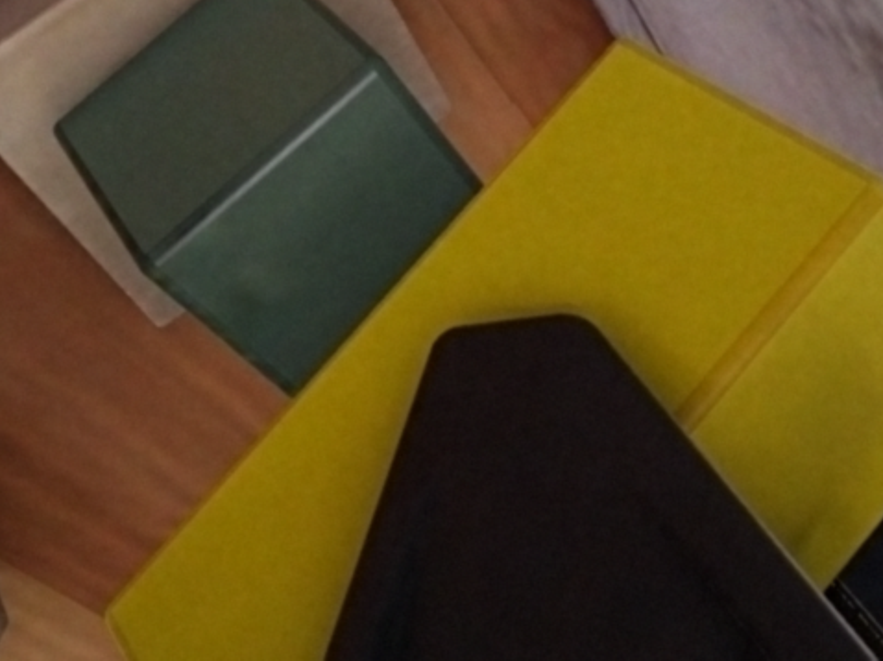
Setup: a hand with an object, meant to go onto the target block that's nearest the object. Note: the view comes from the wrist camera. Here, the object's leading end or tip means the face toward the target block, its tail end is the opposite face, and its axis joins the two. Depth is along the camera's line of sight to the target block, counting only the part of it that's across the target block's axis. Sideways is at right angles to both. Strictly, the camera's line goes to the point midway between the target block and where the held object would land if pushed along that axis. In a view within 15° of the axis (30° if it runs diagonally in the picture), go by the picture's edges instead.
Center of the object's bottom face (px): x=463, y=389
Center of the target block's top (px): x=348, y=251
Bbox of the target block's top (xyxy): [134, 52, 527, 428]
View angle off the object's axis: 48°
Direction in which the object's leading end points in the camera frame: [-0.58, -0.38, 0.72]
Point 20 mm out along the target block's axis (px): x=448, y=369
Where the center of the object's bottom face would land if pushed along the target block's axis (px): x=347, y=252

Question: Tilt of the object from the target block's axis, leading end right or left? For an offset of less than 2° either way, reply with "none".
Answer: Left

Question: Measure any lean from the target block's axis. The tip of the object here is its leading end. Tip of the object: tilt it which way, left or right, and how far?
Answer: 4° to the right

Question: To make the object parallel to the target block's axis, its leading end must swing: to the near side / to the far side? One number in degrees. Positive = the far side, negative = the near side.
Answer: -1

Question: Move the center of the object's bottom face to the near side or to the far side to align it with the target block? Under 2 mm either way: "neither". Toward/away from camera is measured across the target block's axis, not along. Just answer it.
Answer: neither

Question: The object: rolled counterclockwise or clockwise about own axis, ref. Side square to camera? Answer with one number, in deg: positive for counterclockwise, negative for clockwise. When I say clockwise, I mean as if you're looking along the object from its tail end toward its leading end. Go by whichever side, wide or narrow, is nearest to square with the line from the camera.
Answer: 3

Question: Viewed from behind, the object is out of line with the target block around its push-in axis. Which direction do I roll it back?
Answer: Clockwise

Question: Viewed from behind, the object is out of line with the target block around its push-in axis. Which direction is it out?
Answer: Counterclockwise
